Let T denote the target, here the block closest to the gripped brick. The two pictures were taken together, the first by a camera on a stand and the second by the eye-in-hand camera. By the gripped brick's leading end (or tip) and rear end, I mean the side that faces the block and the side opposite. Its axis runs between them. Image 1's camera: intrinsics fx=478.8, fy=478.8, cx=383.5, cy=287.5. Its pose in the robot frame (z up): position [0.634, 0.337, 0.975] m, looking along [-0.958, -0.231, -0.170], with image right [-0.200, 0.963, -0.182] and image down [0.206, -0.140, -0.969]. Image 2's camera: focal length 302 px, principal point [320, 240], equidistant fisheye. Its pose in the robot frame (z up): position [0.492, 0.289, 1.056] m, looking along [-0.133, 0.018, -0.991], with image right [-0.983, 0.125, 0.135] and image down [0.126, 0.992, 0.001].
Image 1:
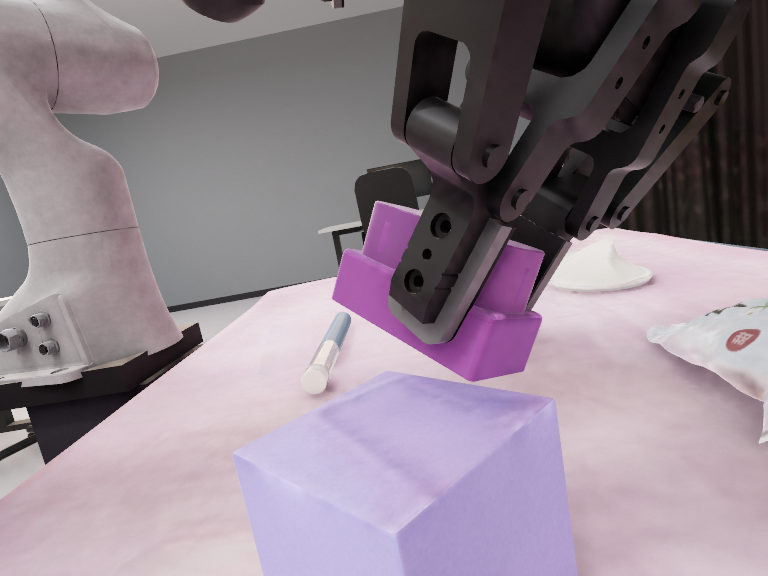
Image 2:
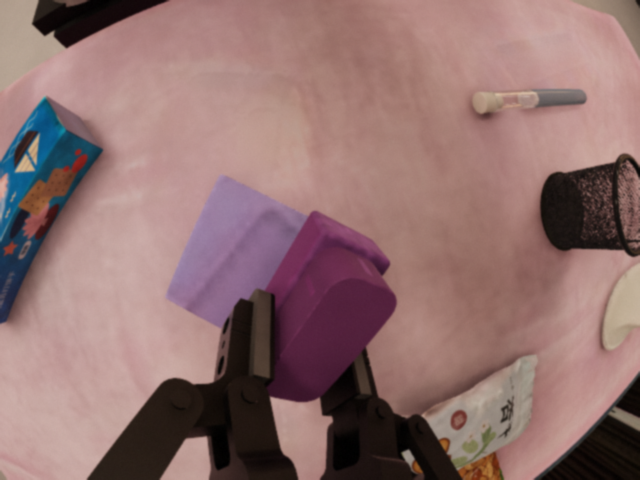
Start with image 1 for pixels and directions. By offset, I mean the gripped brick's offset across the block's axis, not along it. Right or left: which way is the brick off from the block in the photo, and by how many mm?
Right, 14.5 mm
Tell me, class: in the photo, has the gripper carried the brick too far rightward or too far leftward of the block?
It has carried it too far rightward.
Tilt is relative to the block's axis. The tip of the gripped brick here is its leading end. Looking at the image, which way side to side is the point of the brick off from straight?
Left
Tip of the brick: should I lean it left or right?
Right.
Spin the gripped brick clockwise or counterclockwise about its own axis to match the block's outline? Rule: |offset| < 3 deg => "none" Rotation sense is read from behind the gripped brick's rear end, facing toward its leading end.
none
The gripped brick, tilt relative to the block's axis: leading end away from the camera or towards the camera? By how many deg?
Away, 4 deg
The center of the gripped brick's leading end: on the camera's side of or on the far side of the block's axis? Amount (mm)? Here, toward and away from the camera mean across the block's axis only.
Far side, 20.8 mm
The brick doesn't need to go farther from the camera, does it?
No, it doesn't.
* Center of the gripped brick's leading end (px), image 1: [421, 332]
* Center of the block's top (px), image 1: [390, 424]
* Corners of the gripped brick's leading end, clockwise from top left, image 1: [329, 298], [388, 298], [526, 371], [471, 382]
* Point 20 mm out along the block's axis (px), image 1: [378, 360]
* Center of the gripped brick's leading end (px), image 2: [305, 288]
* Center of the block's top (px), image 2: [250, 268]
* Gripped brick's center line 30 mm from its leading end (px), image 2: [320, 337]
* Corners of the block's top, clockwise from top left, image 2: [219, 172], [345, 233], [284, 358], [162, 300]
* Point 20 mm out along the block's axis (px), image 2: [245, 272]
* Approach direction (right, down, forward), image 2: [-0.13, 0.00, 0.99]
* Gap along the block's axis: 19.9 mm
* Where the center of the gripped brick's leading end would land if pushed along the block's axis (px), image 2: [301, 281]
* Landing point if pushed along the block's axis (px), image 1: [431, 388]
